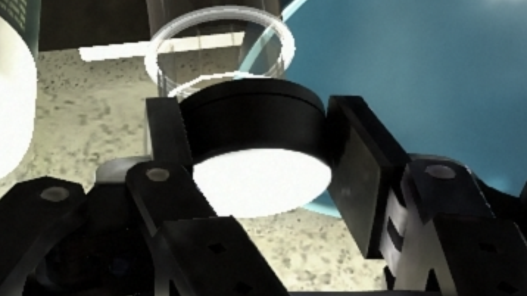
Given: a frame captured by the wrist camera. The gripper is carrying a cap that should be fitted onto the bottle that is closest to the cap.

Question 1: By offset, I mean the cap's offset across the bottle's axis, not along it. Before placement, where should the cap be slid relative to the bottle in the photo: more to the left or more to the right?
It should be slid more to the left.
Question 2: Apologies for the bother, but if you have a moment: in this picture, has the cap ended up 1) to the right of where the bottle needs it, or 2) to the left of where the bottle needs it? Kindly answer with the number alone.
1
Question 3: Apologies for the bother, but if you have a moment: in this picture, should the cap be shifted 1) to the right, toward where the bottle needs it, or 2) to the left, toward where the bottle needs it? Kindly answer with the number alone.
2
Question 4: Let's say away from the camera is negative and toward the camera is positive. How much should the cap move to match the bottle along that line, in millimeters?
-1.9 mm
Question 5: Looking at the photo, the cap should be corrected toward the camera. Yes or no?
No
